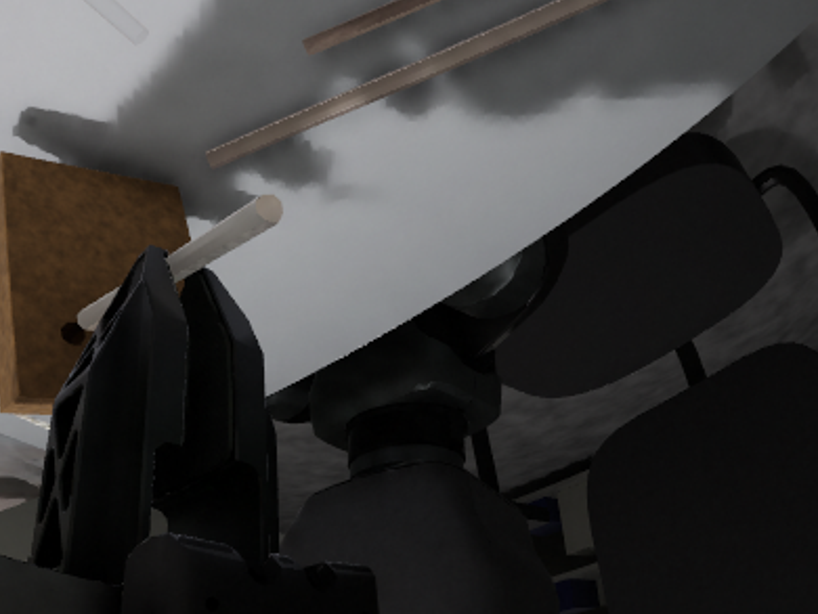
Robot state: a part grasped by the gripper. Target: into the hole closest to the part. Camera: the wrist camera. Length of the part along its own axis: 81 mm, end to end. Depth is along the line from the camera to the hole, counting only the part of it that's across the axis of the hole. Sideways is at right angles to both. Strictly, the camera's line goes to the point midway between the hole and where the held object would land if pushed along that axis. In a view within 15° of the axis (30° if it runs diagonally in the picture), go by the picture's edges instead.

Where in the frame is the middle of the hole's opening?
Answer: [73, 333]
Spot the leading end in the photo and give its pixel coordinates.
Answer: [88, 319]
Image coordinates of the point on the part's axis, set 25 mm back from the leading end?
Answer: [129, 295]
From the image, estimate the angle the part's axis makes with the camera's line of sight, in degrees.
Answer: 28
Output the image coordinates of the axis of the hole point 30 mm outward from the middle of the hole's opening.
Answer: [117, 289]
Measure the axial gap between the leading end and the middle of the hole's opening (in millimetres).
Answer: 17
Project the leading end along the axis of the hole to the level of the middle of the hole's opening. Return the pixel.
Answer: [63, 343]
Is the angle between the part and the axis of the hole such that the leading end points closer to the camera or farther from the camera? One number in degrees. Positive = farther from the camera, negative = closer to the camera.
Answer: 8
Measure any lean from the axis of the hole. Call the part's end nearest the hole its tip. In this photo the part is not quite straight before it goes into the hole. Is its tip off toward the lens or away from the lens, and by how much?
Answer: Away from the lens, 8°
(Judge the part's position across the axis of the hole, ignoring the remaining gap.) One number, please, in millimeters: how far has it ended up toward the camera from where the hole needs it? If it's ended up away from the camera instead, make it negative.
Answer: +5 mm
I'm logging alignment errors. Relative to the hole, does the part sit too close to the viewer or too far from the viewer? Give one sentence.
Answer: It sits too close to the viewer.
